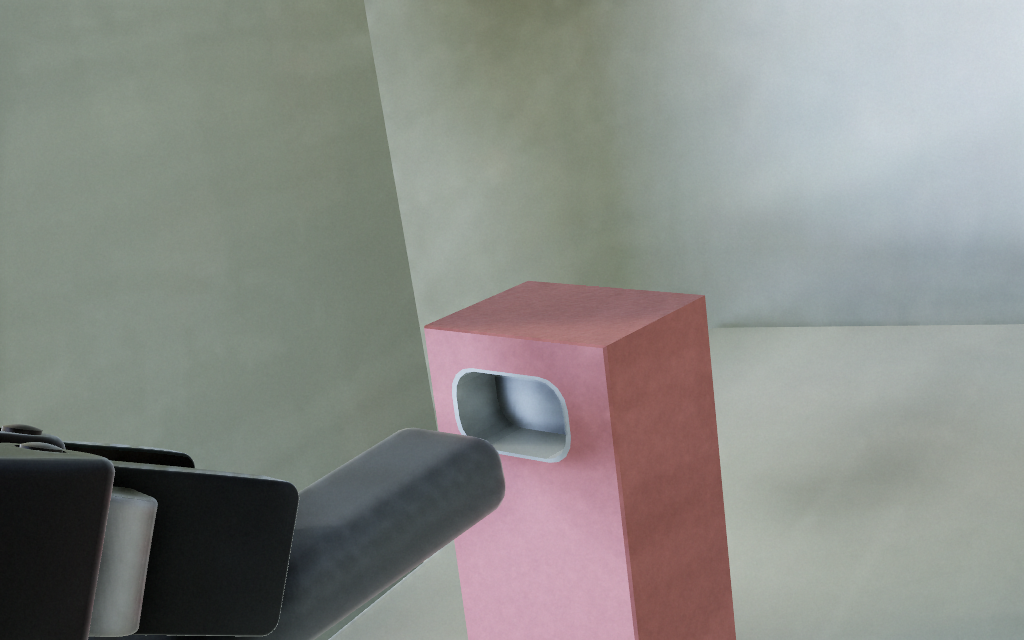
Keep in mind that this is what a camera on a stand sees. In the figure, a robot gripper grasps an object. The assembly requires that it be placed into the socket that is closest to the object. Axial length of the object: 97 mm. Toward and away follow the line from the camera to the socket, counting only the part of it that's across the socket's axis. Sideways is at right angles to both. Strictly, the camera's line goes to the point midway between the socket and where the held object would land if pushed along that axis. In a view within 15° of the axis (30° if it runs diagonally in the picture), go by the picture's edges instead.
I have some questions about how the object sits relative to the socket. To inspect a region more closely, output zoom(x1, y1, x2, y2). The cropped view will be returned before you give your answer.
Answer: zoom(260, 190, 650, 580)
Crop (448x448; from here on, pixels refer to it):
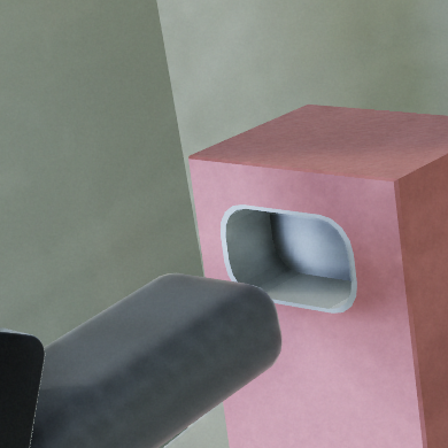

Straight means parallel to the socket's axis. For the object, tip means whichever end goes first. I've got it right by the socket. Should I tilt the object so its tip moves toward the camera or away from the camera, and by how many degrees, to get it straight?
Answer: Tip away from the camera, 2.0°

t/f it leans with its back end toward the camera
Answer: false

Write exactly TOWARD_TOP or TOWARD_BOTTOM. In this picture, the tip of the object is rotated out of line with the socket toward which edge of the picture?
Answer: TOWARD_TOP

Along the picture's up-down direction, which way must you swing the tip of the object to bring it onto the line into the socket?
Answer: Downward
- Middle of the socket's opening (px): (286, 258)
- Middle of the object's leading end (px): (232, 309)
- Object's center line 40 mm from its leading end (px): (45, 432)
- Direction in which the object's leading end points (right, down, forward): [0.61, -0.36, 0.71]
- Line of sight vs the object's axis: 49.2 deg
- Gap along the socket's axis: 14.7 mm
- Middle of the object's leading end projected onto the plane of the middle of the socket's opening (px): (292, 276)
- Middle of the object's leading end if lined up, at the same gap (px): (226, 290)
